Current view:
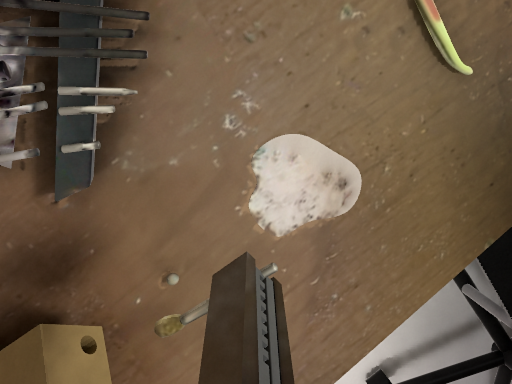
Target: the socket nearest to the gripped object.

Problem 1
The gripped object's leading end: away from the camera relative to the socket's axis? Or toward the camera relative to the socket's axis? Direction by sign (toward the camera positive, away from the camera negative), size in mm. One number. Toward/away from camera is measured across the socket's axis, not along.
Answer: 6

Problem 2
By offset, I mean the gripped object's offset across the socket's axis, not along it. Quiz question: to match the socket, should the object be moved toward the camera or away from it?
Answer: Away from it

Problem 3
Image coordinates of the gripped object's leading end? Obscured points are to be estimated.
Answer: (157, 331)

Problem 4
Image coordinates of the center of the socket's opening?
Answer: (88, 344)

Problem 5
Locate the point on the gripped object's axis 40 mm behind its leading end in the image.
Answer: (258, 272)

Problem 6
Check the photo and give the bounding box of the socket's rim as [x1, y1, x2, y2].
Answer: [80, 335, 96, 354]

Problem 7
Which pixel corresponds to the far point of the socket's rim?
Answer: (95, 341)

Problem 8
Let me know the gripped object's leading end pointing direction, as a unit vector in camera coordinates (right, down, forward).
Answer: [-0.76, 0.51, 0.41]

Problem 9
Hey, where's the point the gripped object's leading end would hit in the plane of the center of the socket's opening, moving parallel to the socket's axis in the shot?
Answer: (87, 372)

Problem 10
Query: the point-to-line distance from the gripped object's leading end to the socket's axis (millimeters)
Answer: 10 mm
